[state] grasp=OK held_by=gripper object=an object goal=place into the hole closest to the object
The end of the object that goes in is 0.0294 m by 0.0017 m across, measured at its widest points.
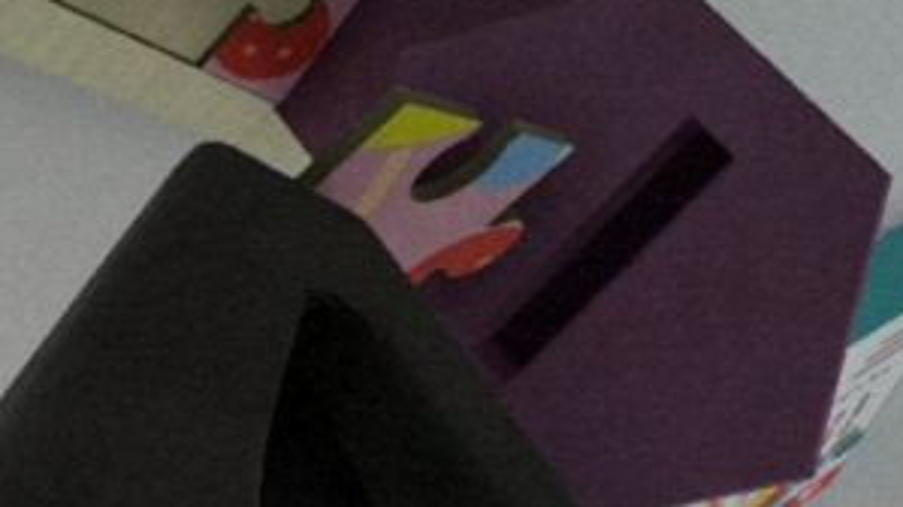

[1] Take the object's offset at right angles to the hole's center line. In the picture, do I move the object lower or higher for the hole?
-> Move it lower in the picture.

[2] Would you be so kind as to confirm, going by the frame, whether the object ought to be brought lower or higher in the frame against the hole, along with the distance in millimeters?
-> Lower, 1.1 mm

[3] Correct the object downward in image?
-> Yes

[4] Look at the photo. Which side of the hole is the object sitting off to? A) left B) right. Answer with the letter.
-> A

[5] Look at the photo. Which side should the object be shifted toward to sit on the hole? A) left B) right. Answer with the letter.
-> B

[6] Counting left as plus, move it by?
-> -9.0 mm

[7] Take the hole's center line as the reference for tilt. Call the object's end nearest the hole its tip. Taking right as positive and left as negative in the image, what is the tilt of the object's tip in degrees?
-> 13°

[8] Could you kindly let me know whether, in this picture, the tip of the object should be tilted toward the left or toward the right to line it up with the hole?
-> The tip should be tilted toward the left.

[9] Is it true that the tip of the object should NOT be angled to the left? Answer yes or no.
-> no

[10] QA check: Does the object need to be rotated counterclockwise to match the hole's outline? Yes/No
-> Yes
